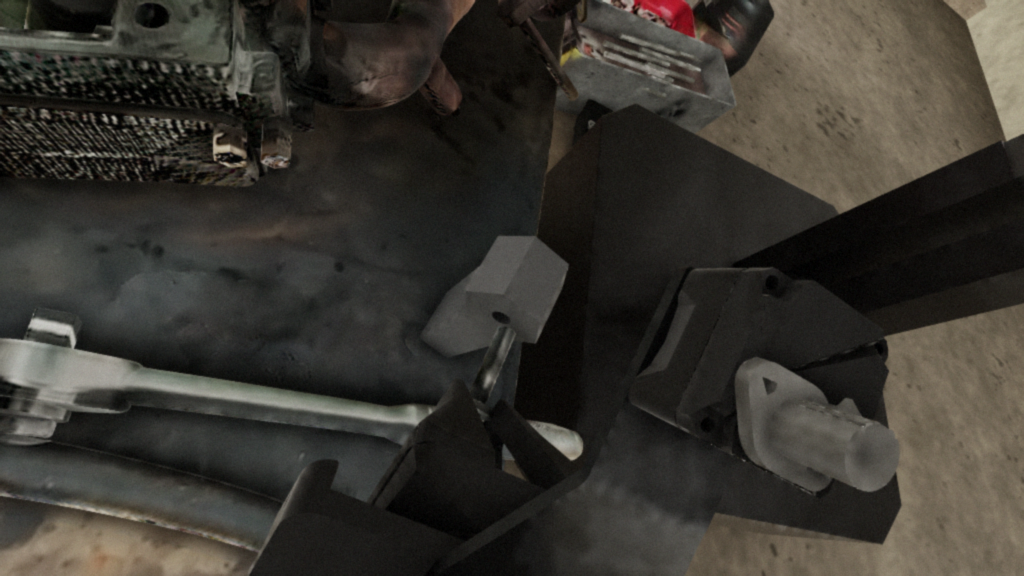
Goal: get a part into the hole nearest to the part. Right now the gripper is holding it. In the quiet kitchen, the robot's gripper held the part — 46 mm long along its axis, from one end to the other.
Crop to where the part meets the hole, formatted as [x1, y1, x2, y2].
[450, 300, 570, 420]
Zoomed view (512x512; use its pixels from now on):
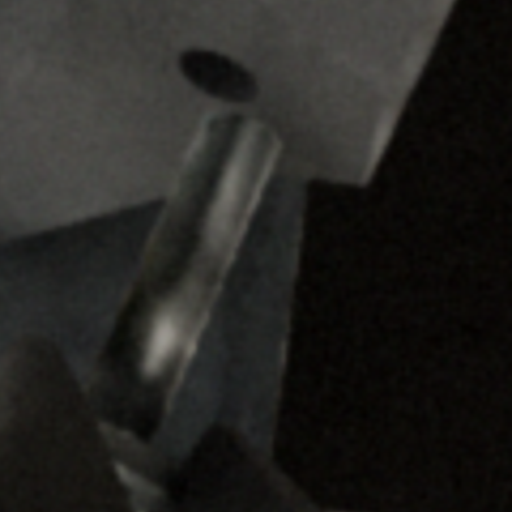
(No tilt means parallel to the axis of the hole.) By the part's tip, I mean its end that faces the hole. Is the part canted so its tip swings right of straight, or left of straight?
Left
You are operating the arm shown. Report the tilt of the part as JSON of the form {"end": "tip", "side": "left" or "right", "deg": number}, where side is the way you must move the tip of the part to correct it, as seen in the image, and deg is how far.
{"end": "tip", "side": "right", "deg": 4}
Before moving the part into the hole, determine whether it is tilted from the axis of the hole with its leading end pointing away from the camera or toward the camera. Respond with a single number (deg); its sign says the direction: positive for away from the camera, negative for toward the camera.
-4
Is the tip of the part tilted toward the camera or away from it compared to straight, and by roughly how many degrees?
Toward the camera, 4°
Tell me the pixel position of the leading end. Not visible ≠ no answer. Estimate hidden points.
(244, 129)
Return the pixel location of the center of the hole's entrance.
(218, 76)
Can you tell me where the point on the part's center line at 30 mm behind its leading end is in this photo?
(120, 410)
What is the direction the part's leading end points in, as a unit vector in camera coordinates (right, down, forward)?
[0.37, -0.82, 0.44]
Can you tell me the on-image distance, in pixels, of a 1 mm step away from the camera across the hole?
4.6
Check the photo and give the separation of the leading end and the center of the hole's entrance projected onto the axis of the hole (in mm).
4.0 mm
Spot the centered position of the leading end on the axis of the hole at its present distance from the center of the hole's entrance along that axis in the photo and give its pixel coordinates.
(201, 109)
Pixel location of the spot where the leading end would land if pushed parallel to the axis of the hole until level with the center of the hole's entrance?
(261, 96)
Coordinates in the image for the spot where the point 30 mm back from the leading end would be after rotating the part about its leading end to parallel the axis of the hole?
(105, 395)
